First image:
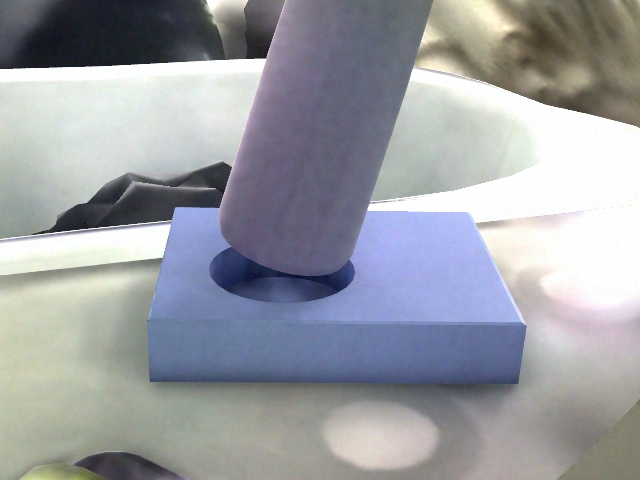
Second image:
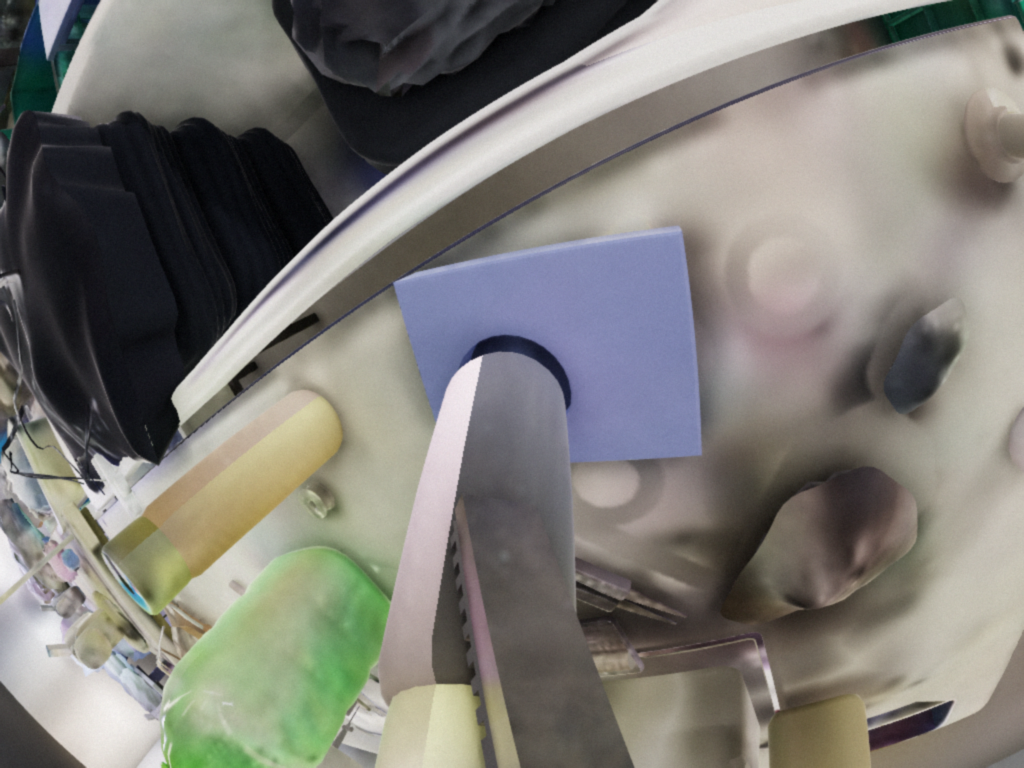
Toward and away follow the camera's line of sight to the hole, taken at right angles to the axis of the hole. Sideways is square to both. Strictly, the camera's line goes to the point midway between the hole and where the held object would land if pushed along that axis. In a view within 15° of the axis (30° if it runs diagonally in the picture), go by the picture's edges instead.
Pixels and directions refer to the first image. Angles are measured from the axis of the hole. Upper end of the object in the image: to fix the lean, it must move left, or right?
left

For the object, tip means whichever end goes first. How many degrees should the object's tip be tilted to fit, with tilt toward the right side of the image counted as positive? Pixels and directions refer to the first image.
14°

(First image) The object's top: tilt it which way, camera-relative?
Away from the camera.

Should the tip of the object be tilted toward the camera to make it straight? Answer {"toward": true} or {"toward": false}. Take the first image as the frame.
{"toward": true}
